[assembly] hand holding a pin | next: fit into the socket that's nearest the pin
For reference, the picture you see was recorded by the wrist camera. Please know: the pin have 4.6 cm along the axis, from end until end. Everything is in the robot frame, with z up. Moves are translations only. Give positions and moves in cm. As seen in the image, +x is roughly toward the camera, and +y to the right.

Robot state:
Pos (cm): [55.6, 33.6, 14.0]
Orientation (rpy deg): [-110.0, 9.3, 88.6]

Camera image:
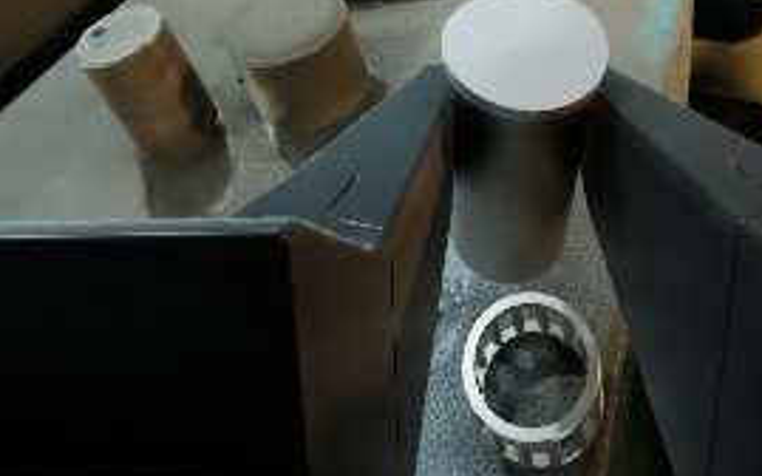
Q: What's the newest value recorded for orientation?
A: [-110.0, 9.3, 88.6]
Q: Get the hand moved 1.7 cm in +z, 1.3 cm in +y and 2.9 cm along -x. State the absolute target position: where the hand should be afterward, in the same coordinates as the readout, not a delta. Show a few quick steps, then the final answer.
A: Now at [55.6, 33.6, 14.0]
Move by [-2.9, 1.3, 1.7]
x: 55.6 - 2.9 = 52.7
y: 33.6 + 1.3 = 34.9
z: 14.0 + 1.7 = 15.7
So: [52.7, 34.9, 15.7]
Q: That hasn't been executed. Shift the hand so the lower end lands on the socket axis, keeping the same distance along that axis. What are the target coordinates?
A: [56.8, 33.6, 14.0]
